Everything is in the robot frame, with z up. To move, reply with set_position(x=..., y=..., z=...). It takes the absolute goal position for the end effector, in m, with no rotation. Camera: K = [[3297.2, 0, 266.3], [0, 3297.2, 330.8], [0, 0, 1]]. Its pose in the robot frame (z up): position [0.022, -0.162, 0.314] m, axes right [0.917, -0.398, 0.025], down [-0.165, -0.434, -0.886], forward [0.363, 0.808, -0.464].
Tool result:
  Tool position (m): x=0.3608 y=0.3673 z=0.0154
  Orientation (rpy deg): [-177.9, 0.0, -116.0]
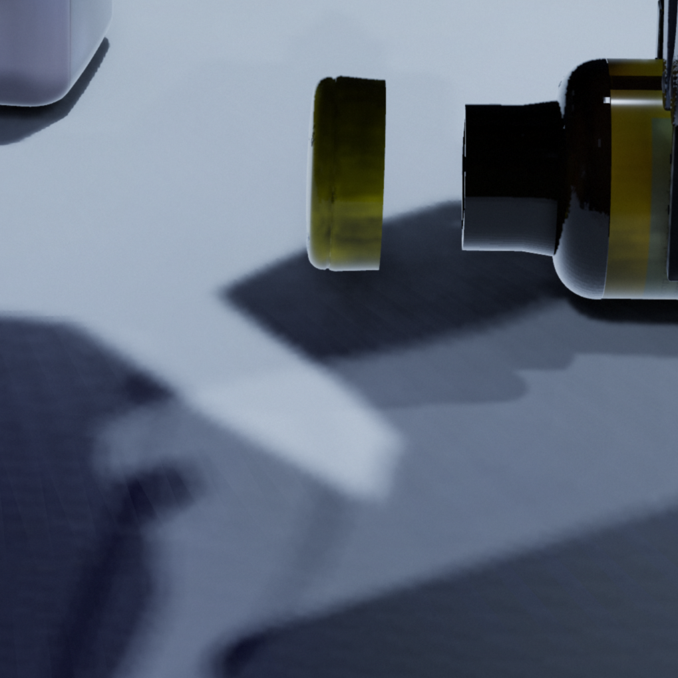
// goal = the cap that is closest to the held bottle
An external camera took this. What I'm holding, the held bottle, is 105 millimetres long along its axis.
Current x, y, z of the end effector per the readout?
x=0.3608 y=0.3673 z=0.0154
